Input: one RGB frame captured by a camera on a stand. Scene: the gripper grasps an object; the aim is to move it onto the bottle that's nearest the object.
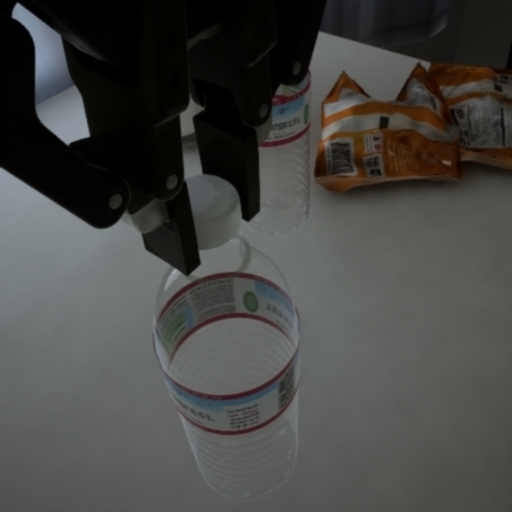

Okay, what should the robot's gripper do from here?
Shift the object 2 mm to the right and 5 mm toward the viewer. Then push it straight on.
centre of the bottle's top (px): [210, 235]
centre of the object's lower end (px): [202, 222]
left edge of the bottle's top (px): [179, 241]
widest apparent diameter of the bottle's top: 63 px
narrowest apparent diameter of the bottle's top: 44 px
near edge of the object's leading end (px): [208, 250]
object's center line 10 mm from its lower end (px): [199, 201]
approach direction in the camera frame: [0.07, 0.68, 0.73]
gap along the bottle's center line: 2 mm
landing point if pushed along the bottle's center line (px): [203, 226]
